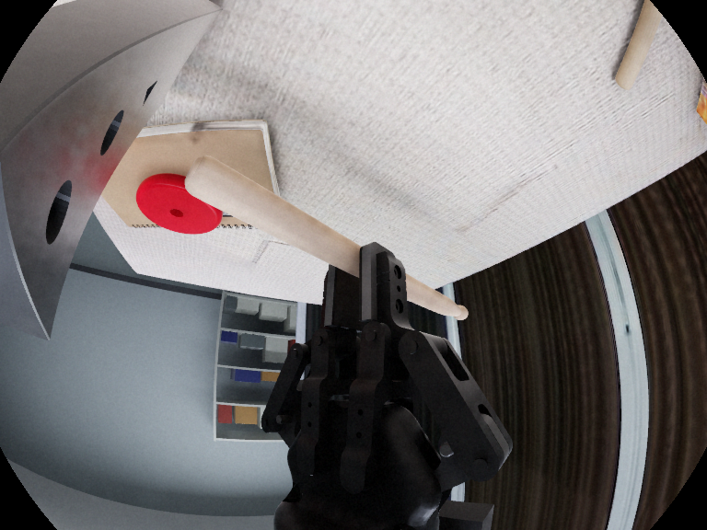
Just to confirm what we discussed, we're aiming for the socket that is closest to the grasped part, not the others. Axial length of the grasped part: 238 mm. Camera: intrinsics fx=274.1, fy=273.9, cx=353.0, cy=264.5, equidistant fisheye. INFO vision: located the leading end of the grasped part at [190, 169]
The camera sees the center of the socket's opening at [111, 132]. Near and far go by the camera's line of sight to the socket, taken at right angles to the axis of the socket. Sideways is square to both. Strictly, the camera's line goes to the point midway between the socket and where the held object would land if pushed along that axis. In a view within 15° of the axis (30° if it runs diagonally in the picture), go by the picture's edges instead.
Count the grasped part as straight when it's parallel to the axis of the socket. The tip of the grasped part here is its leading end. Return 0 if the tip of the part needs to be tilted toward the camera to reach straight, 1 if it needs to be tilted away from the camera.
0
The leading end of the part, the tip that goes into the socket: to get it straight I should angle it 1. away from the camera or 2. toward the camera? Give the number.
2
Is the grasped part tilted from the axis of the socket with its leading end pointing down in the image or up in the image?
Up
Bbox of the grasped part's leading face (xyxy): [181, 153, 199, 186]
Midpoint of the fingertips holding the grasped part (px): [362, 268]
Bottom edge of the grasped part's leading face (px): [181, 186]
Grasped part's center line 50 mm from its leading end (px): [299, 227]
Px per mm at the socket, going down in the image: 3.1
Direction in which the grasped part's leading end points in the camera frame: [-0.66, -0.33, -0.68]
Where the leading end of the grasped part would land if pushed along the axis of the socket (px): [110, 132]
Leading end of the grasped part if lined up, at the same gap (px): [190, 168]
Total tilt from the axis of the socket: 2.9°
